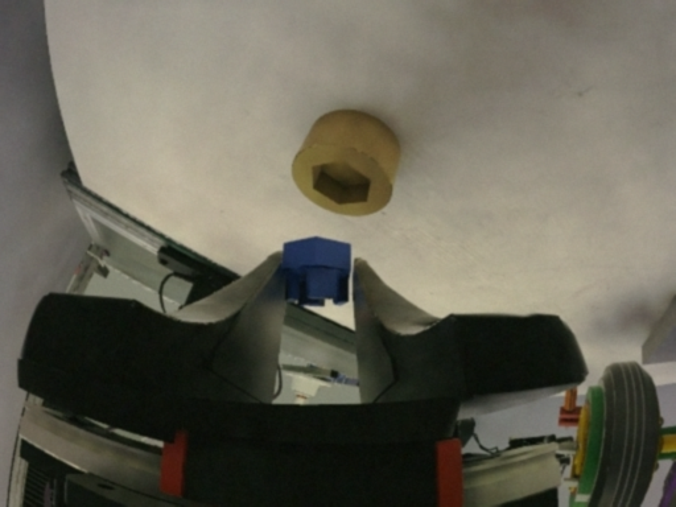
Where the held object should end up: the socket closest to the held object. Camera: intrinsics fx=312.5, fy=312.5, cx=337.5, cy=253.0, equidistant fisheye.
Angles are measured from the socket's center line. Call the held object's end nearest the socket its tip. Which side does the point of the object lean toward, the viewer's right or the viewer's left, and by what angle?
The viewer's left, 17°

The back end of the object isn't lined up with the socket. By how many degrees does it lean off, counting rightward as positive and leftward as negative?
+17°

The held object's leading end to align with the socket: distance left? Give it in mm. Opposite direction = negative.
+1

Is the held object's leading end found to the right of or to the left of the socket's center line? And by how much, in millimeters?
1 mm right

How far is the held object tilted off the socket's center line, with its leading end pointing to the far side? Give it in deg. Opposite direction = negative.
-7

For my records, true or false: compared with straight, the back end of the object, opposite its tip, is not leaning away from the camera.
False

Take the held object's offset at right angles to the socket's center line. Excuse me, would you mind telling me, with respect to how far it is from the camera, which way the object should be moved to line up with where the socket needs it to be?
Nearer the camera

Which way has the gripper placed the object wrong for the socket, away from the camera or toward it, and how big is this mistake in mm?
Away from the camera, 2 mm.

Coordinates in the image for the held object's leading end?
(317, 249)

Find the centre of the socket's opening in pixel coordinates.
(340, 184)

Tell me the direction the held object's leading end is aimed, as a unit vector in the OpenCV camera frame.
[0.01, -0.95, 0.31]

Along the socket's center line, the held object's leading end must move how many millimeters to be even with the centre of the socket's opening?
38 mm

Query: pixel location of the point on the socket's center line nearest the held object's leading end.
(317, 246)

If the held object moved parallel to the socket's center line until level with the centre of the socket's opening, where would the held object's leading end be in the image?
(340, 187)

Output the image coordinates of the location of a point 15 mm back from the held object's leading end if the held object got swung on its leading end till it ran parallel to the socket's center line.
(307, 278)

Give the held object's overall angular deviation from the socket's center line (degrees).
18
